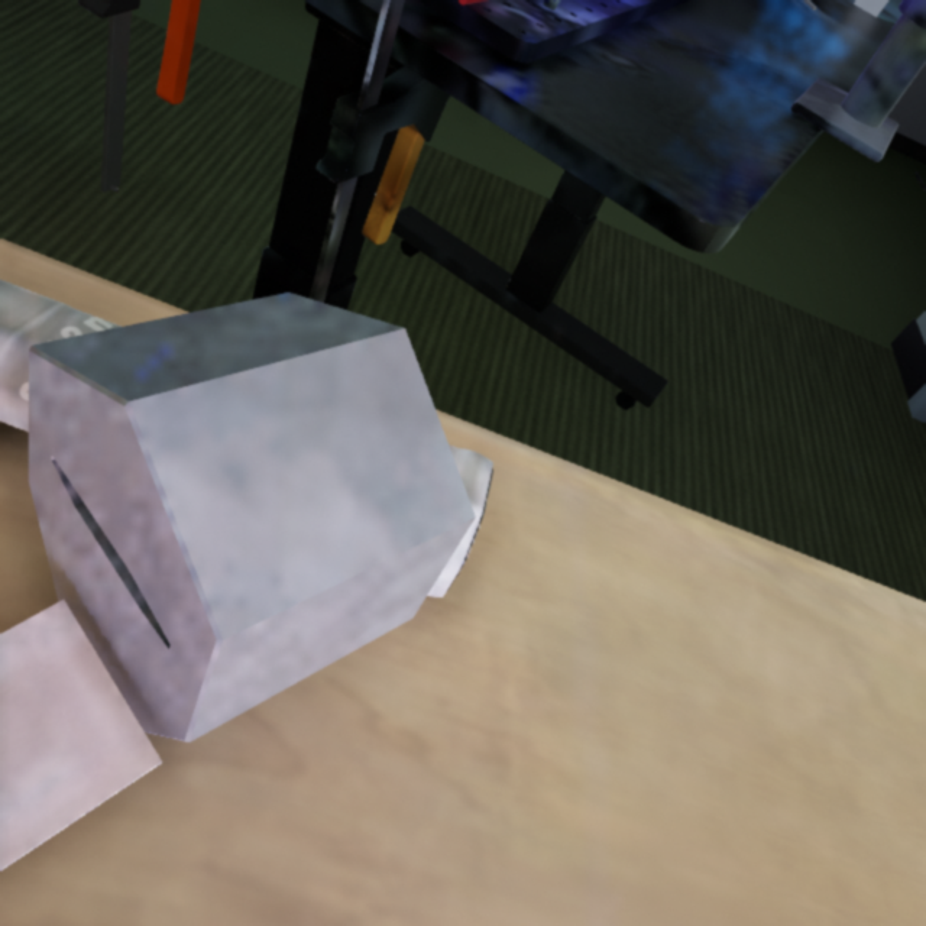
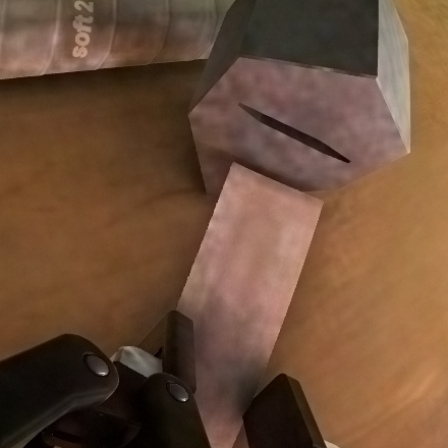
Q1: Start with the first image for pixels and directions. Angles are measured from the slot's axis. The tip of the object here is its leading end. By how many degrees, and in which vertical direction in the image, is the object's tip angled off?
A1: 7° up
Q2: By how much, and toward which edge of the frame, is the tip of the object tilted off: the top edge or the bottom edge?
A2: 7° toward the top edge
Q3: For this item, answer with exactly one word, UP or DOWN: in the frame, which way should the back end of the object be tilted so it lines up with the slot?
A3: UP
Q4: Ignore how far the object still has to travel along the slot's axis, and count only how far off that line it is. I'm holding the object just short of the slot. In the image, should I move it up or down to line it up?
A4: up
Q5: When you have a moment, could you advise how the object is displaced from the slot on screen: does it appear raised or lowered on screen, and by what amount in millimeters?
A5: Lowered, 20 mm
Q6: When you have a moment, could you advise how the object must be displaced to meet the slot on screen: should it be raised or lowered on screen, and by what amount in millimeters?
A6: Raised, 20 mm
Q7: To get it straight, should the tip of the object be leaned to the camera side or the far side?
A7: Lean it 14° to the far side.
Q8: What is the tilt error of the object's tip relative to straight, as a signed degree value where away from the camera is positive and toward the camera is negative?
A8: -14°
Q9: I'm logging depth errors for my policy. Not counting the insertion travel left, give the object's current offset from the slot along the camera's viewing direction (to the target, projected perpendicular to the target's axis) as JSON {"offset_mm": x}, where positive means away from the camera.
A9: {"offset_mm": 17}
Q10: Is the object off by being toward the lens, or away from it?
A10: Away from the lens, 17 mm.
